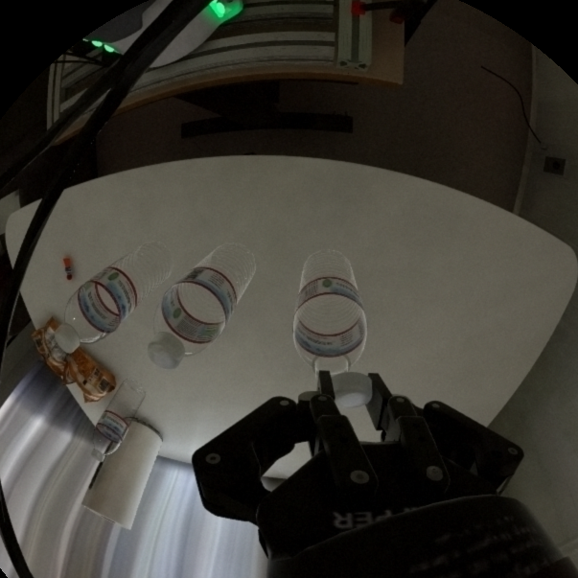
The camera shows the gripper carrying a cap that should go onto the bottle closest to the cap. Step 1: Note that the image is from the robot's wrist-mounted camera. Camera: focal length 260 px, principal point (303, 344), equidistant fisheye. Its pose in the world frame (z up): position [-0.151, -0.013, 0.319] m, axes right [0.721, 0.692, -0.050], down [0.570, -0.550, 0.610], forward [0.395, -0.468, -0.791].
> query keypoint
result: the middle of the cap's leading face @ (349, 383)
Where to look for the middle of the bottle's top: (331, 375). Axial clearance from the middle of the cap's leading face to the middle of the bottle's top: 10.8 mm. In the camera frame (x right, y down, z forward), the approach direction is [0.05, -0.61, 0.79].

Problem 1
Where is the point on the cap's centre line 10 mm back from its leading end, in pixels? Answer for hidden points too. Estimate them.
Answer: (350, 397)

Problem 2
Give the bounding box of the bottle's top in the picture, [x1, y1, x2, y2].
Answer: [315, 363, 348, 387]

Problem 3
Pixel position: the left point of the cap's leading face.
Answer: (327, 384)

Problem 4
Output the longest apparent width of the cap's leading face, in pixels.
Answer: 44 px

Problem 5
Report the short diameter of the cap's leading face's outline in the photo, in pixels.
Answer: 22 px

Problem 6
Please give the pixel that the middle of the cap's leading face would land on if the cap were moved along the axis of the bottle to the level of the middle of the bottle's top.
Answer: (348, 371)

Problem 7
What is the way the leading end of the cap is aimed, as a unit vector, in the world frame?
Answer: [-0.16, 0.17, -0.97]

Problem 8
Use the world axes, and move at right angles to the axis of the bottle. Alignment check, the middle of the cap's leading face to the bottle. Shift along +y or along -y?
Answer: -y

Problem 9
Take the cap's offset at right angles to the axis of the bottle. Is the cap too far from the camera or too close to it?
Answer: Too close to the camera, by 2.4 mm.

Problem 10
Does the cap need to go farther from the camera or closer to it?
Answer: Farther from the camera, by 2.4 mm.

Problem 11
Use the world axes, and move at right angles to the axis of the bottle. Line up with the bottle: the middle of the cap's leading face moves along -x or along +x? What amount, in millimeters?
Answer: -x, 4.9 mm

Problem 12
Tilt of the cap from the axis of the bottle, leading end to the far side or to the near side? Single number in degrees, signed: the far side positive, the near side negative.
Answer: -14

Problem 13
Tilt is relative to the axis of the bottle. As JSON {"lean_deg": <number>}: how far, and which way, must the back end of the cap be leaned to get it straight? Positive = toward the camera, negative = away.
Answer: {"lean_deg": 14}

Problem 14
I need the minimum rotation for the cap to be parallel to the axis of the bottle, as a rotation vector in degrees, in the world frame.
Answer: [-10, -9, 0]

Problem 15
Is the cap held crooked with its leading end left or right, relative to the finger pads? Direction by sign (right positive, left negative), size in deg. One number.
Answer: 1
